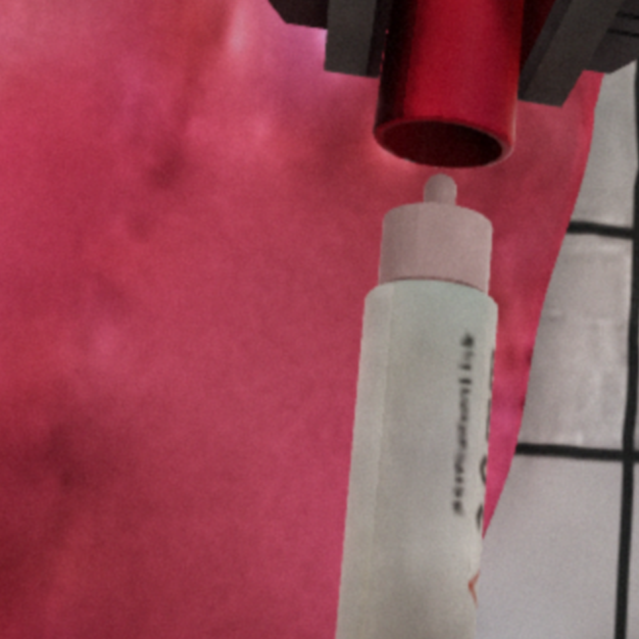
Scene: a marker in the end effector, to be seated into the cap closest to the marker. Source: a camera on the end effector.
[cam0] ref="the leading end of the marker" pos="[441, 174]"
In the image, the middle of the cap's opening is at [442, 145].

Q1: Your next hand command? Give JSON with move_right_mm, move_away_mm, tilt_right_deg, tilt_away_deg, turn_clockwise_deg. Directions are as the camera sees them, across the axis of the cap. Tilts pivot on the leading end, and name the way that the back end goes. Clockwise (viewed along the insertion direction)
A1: {"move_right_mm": -0.3, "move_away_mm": 0.1, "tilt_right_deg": -2, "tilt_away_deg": 4, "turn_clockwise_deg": 0}
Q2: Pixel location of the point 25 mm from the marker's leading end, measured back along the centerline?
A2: [425, 383]
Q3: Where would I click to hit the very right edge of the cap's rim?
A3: [502, 152]
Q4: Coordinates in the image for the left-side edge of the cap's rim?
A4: [382, 138]
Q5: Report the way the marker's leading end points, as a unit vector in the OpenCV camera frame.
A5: [0.07, -0.98, 0.19]
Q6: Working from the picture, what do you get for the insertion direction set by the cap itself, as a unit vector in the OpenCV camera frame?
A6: [0.10, -0.99, 0.12]
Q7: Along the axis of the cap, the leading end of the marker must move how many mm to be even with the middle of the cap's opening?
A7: 3.5 mm
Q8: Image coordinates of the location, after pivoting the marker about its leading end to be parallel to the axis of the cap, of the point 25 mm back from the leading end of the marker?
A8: [418, 386]
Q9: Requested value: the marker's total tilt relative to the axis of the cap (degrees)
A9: 4
